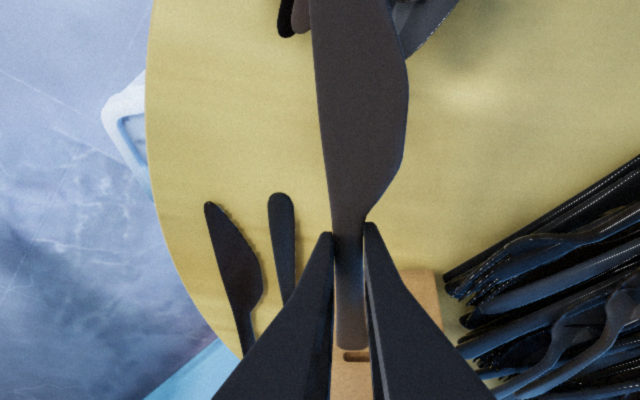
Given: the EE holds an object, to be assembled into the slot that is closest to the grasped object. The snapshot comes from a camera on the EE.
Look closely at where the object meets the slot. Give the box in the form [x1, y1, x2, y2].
[290, 230, 430, 370]
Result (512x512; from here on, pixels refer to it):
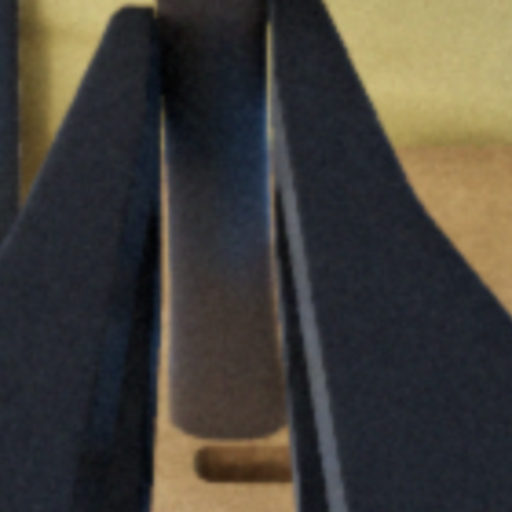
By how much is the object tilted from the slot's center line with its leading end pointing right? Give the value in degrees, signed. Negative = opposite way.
0
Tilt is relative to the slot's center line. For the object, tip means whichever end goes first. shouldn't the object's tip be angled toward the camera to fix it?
yes
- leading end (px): (230, 424)
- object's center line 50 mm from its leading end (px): (220, 167)
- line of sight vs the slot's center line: 28°
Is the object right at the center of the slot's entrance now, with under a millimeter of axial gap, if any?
no
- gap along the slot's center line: 9 mm
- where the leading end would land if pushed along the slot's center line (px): (231, 462)
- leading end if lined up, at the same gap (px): (256, 425)
